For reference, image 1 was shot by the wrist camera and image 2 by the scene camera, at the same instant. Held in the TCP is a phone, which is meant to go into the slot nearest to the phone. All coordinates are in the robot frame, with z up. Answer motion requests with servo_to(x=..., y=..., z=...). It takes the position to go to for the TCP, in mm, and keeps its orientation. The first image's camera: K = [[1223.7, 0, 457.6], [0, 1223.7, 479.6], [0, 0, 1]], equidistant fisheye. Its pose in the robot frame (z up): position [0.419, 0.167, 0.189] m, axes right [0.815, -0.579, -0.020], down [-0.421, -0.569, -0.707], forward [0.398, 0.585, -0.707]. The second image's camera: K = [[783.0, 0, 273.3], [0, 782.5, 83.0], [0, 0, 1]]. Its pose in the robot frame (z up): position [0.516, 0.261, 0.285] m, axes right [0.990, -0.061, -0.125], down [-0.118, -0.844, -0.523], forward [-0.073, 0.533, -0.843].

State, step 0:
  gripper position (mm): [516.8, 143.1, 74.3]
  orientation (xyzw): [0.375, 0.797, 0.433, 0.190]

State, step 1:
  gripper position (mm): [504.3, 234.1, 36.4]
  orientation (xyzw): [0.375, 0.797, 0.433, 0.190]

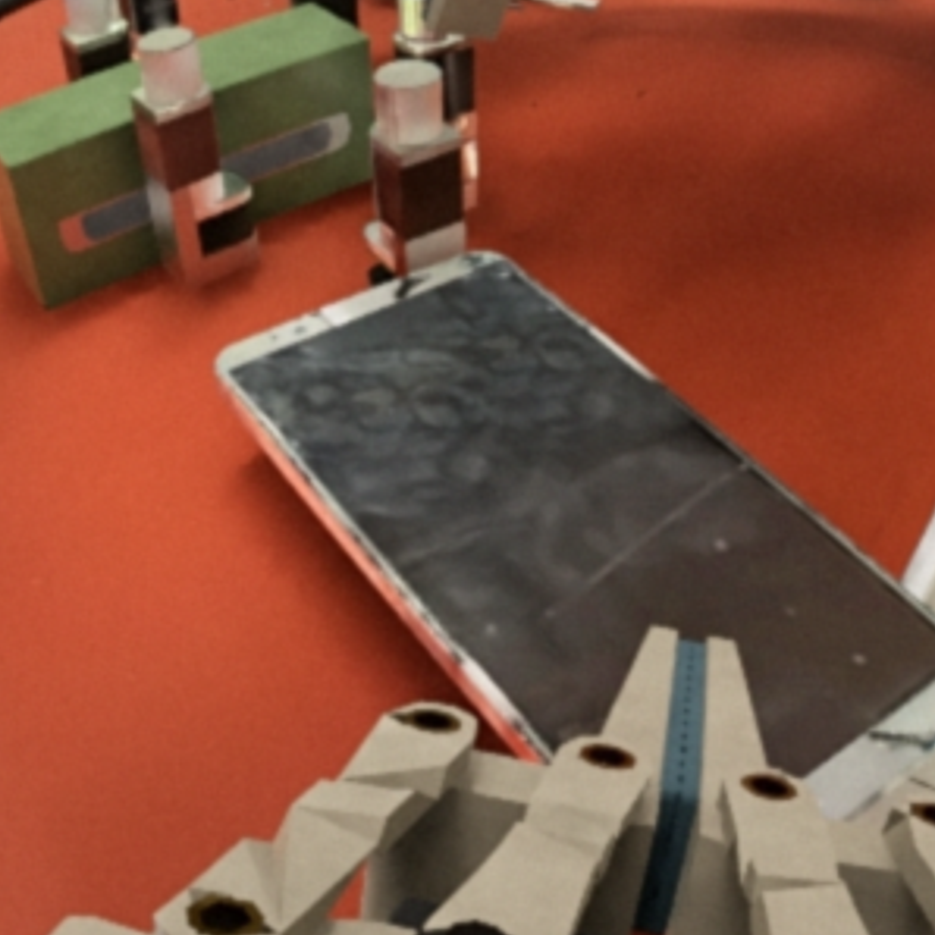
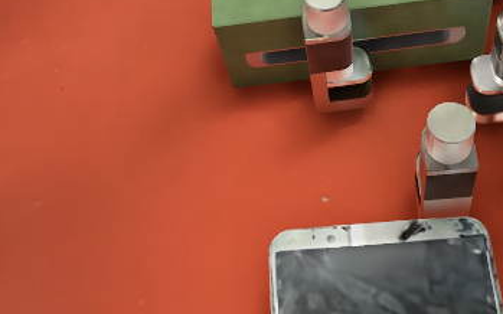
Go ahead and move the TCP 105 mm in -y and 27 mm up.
servo_to(x=504.3, y=129.1, z=63.4)
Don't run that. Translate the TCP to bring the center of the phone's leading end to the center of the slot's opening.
servo_to(x=505.8, y=312.0, z=33.7)
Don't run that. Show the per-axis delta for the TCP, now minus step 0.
[-12.5, 91.0, -37.9]
